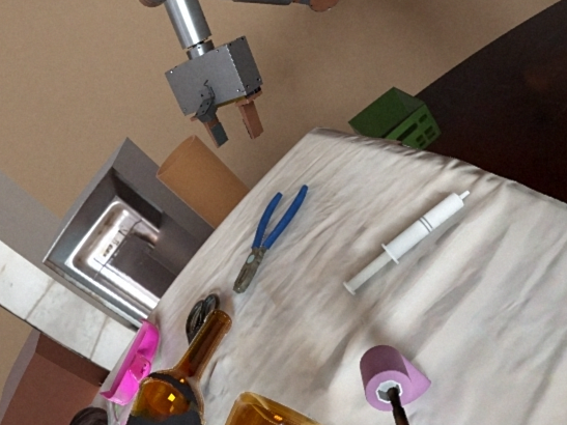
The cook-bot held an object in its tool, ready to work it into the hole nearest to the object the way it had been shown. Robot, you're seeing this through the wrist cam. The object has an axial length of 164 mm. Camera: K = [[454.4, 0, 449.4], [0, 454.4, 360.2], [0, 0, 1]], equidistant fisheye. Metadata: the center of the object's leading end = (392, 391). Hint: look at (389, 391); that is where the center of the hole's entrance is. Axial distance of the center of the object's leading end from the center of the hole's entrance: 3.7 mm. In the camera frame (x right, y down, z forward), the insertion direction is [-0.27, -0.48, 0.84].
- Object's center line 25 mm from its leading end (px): (400, 417)
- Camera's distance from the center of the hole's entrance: 25.5 cm
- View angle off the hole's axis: 34°
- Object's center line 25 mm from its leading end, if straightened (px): (400, 417)
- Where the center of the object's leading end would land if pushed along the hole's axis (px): (391, 387)
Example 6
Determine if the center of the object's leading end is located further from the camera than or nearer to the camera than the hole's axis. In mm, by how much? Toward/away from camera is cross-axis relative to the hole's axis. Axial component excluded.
Nearer, 2.3 mm
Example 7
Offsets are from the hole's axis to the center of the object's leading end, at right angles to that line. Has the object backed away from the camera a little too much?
No
